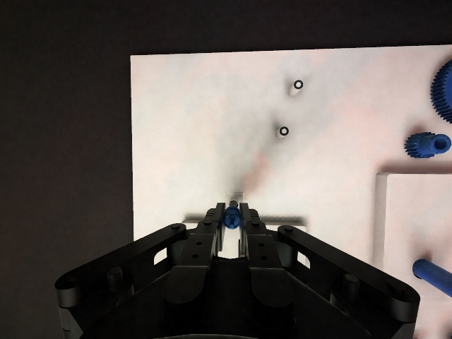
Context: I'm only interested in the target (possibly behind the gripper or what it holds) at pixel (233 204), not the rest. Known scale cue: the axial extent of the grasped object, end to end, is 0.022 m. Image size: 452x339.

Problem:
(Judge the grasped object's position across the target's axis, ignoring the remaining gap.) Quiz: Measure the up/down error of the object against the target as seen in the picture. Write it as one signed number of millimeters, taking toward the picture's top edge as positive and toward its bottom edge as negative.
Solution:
-6.8 mm

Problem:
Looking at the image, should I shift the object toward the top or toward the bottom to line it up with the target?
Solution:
Shift it toward the top of the image.

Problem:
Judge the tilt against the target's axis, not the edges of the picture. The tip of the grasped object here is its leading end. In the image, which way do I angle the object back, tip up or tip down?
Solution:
Tip down
